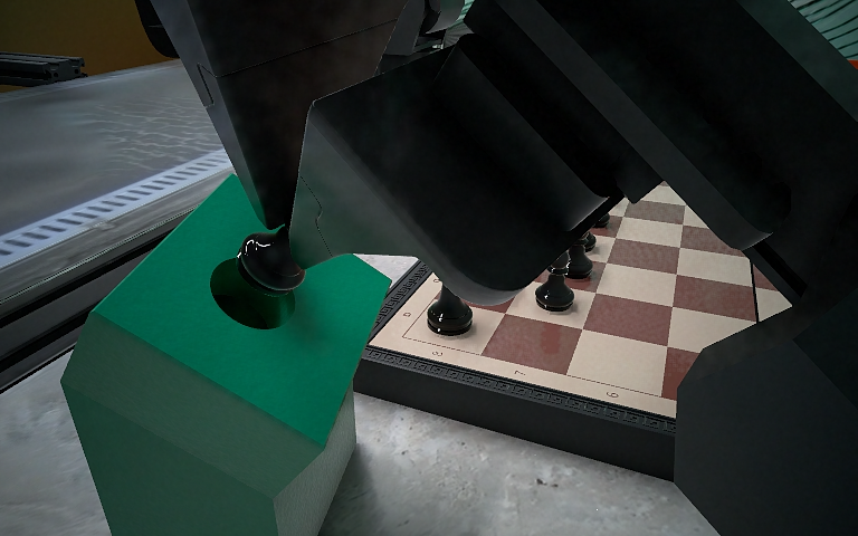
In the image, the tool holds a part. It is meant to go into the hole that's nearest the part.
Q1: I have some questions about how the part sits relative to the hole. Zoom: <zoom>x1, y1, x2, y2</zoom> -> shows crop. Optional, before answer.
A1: <zoom>190, 190, 360, 360</zoom>
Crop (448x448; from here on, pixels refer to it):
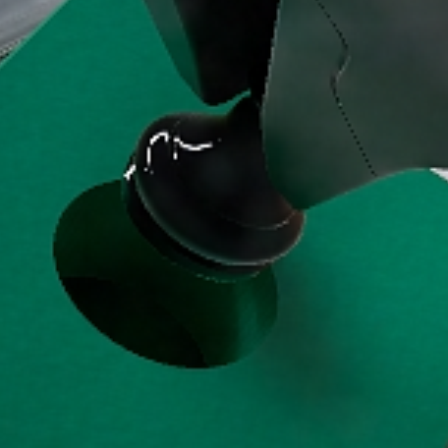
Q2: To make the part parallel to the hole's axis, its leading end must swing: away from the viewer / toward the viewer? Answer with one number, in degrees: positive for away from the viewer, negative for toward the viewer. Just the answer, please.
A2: 7
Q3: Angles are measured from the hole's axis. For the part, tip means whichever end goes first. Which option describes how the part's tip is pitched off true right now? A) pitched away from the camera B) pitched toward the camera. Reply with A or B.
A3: B
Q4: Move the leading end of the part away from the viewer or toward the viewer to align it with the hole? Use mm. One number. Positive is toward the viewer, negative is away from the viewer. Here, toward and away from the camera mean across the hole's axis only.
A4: 5.2
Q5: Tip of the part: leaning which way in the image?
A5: Left
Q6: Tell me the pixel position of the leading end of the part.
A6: (196, 217)
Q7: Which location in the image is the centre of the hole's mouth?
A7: (169, 270)
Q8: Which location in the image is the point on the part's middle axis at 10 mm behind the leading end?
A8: (257, 143)
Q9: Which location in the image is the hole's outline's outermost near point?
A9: (119, 345)
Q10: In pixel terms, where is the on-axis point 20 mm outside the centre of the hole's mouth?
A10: (271, 121)
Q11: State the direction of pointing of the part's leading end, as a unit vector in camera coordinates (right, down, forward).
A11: [-0.64, 0.63, 0.45]
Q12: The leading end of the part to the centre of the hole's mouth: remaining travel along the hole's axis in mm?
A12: 1.9 mm
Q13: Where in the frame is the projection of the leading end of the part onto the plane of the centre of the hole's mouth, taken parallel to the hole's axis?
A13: (187, 230)
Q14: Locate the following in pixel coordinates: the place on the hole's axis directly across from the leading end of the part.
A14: (179, 257)
